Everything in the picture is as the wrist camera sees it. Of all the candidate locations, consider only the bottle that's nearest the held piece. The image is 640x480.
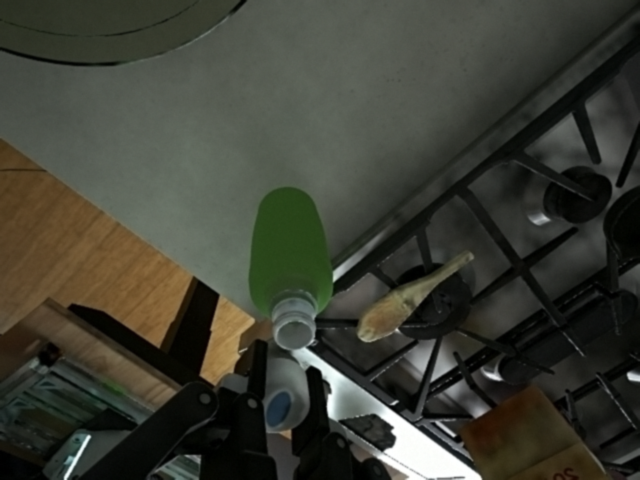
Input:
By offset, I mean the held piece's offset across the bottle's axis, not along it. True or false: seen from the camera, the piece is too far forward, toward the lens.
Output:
True

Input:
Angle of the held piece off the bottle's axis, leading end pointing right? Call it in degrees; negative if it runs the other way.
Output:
-3

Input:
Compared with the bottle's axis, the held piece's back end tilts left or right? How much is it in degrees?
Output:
3 deg right

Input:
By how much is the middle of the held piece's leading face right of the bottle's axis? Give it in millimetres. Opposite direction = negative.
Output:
-10

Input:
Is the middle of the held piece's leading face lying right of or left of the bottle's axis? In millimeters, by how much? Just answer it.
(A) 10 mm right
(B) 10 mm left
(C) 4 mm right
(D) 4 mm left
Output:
B

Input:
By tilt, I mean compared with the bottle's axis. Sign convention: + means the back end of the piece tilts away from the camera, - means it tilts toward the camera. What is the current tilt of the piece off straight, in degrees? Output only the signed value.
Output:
-8

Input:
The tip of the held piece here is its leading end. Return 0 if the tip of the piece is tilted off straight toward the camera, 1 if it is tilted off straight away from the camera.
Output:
1

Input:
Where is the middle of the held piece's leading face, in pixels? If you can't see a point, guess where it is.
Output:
[277, 382]

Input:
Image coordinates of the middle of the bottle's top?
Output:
[294, 335]

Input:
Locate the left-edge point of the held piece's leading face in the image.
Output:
[246, 385]

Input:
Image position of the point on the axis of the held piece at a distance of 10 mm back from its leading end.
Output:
[277, 397]

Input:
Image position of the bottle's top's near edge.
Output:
[294, 318]

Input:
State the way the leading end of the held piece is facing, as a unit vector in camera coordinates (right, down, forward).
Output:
[-0.15, -0.32, 0.94]

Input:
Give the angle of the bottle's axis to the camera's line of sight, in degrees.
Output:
43

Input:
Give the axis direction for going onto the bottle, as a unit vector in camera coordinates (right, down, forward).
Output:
[-0.10, -0.45, 0.89]

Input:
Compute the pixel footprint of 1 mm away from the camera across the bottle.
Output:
1.2

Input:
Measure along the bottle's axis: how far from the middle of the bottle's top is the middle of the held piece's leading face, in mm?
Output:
41 mm

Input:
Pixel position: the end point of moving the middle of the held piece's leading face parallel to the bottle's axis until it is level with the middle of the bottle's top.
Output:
[278, 327]

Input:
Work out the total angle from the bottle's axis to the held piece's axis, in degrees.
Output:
8
